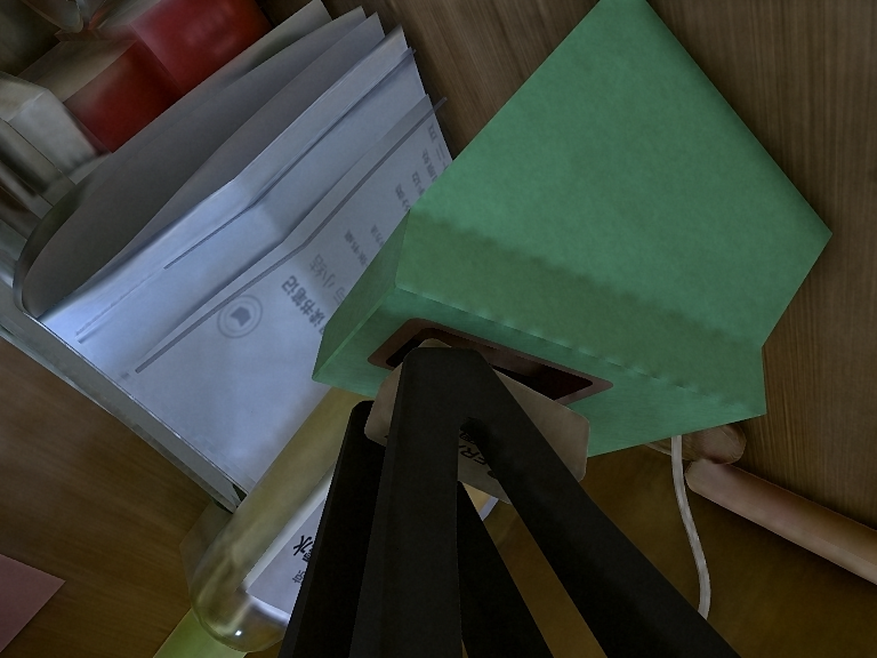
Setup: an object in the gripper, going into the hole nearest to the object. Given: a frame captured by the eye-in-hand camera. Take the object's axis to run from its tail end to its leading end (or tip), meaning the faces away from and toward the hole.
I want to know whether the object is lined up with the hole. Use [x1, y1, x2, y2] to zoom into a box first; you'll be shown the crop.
[310, 150, 700, 540]
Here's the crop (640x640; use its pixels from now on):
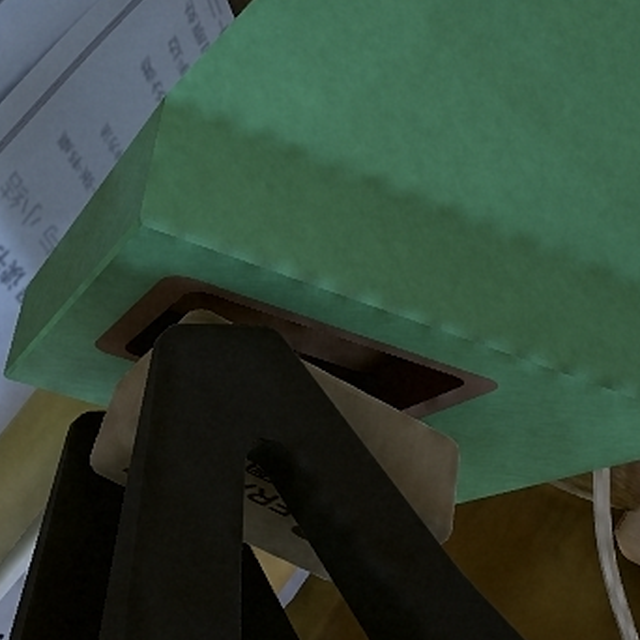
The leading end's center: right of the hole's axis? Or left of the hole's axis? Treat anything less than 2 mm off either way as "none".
none
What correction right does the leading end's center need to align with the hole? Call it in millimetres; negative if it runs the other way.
0
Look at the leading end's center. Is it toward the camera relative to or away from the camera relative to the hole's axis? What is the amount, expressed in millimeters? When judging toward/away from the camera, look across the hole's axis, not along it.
toward, 3 mm
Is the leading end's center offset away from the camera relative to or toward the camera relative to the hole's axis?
toward
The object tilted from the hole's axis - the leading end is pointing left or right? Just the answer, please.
right
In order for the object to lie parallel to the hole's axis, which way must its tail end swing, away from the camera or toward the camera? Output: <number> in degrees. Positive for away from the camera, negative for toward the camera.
12
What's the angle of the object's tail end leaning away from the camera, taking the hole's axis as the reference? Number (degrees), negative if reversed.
-12
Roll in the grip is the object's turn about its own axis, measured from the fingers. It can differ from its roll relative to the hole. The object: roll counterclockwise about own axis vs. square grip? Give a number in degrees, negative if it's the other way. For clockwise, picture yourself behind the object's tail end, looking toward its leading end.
0
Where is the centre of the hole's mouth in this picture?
[289, 365]
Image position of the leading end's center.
[284, 409]
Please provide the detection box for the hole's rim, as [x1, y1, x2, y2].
[119, 287, 472, 425]
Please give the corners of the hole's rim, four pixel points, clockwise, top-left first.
[119, 350], [191, 287], [472, 382], [364, 425]
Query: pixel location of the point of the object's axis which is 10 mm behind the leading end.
[268, 478]
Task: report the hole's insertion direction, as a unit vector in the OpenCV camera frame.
[0.15, -0.89, 0.42]
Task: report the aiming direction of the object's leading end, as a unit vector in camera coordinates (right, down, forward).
[0.24, -0.77, 0.59]
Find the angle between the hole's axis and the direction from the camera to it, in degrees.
68°
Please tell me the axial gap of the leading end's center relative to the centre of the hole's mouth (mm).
7 mm
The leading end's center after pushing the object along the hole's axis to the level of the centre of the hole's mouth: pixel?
[291, 357]
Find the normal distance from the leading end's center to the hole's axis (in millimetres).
3 mm
